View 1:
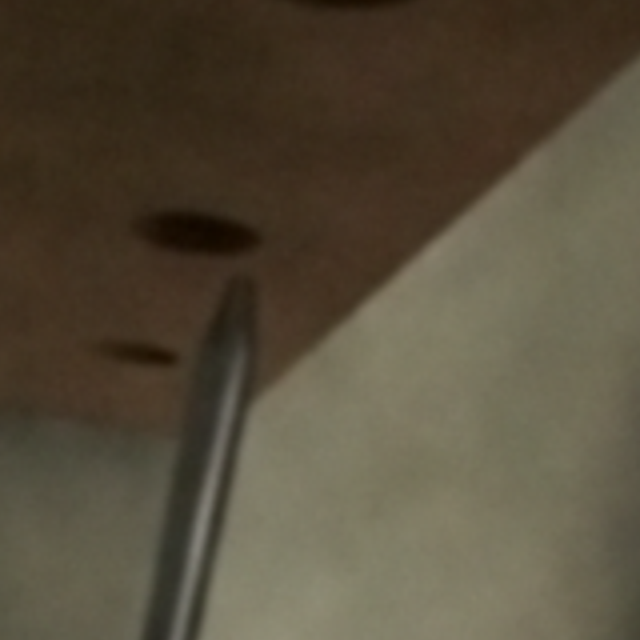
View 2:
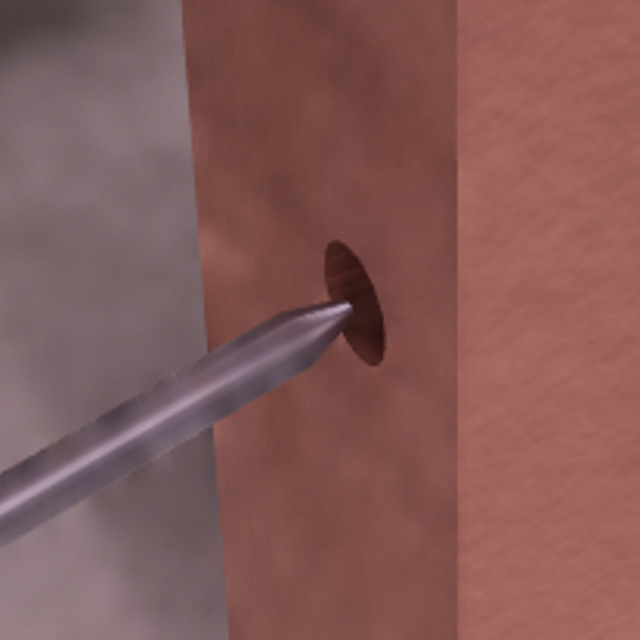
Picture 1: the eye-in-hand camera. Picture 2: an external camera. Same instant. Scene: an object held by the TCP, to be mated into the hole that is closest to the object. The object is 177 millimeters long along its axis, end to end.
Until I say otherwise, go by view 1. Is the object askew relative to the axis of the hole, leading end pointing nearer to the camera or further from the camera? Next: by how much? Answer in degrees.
11 deg nearer
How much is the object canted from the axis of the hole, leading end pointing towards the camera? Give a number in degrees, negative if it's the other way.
+11
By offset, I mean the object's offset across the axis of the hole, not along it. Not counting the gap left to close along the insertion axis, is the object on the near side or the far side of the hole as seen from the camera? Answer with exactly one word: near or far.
near
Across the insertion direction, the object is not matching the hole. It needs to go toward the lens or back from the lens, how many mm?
Back from the lens, 2.7 mm.
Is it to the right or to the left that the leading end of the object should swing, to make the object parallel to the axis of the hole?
Right
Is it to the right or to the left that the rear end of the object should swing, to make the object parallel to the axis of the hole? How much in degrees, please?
3 deg left
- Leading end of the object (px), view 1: (243, 275)
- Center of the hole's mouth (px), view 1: (194, 234)
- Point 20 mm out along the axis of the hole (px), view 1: (119, 576)
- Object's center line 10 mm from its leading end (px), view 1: (205, 457)
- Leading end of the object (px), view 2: (348, 308)
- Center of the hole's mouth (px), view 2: (354, 303)
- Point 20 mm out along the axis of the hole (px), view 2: (100, 395)
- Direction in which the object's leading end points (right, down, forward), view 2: [0.83, -0.46, 0.31]
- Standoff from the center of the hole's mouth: 2.3 mm
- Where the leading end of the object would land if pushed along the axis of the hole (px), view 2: (377, 297)
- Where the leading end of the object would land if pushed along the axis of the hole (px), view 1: (253, 230)
